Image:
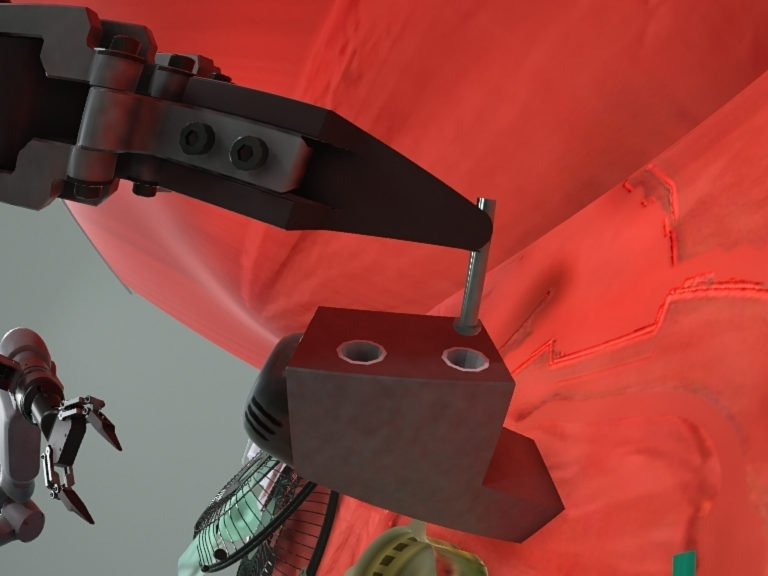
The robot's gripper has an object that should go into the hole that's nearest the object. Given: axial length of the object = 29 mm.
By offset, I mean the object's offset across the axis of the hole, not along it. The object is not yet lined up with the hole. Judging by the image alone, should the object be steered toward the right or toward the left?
Toward the right

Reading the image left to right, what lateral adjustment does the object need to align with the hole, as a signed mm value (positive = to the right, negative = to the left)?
+1.0 mm

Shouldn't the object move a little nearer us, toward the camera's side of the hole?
No

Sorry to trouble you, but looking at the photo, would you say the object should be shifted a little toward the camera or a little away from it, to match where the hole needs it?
away

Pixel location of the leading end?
[466, 332]

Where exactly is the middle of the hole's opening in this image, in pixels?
[465, 358]

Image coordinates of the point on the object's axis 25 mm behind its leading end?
[484, 217]

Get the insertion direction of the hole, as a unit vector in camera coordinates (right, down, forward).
[-0.08, 0.95, 0.31]

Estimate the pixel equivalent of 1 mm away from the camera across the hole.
2.0

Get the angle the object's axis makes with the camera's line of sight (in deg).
66°

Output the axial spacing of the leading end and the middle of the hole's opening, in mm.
8.5 mm

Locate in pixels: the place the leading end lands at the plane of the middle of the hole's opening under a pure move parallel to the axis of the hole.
[459, 365]

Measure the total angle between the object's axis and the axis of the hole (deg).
1°
